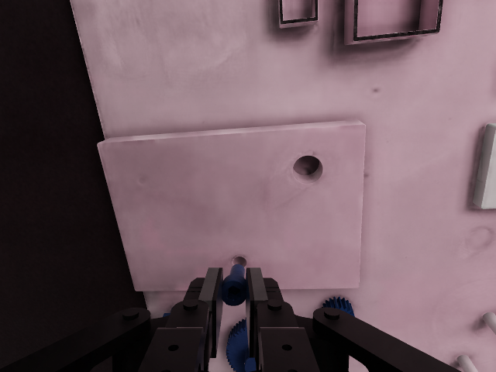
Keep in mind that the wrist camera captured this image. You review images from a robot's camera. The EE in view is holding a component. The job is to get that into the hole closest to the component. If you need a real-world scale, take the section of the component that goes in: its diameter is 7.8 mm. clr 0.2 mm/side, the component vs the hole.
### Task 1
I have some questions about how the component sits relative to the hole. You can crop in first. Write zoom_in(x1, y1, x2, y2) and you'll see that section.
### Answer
zoom_in(180, 200, 310, 330)
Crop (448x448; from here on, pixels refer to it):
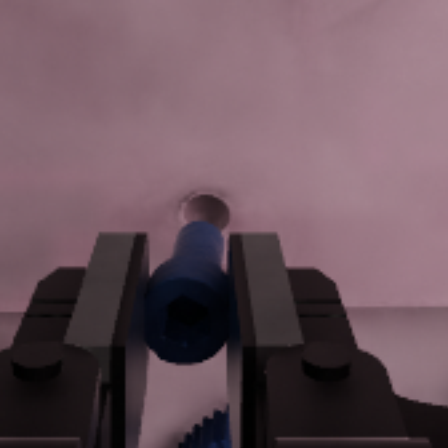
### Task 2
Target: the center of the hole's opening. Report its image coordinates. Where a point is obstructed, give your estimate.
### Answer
(206, 215)
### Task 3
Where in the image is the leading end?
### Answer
(200, 243)
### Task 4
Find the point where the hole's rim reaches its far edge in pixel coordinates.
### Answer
(202, 234)
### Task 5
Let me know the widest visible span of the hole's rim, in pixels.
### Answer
45 px
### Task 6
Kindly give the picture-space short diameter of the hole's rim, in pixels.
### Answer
38 px
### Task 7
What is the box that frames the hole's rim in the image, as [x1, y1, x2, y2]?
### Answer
[184, 195, 228, 234]
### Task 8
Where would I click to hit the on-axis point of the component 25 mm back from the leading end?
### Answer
(185, 316)
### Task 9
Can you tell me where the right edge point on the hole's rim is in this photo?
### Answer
(229, 219)
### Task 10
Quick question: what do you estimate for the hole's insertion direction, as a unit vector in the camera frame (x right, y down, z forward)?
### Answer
[0.09, -0.35, 0.93]
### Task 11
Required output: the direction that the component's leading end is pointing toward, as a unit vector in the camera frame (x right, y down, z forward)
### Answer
[0.05, -0.12, 0.99]
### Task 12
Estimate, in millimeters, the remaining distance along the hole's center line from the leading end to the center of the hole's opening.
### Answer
27 mm
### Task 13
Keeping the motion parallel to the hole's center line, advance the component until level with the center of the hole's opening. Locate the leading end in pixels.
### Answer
(218, 152)
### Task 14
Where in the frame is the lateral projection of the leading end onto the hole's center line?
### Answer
(187, 313)
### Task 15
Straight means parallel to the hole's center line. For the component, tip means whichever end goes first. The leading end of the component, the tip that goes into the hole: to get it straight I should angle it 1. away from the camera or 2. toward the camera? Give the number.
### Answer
2
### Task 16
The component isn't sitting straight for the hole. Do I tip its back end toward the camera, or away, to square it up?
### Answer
Away
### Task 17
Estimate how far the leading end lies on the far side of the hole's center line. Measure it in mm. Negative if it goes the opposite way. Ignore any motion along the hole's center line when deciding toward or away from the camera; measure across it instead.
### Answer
-14
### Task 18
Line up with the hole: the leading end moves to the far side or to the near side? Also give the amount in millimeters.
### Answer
Far side, 14 mm
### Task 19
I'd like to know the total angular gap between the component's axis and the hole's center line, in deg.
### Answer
14°
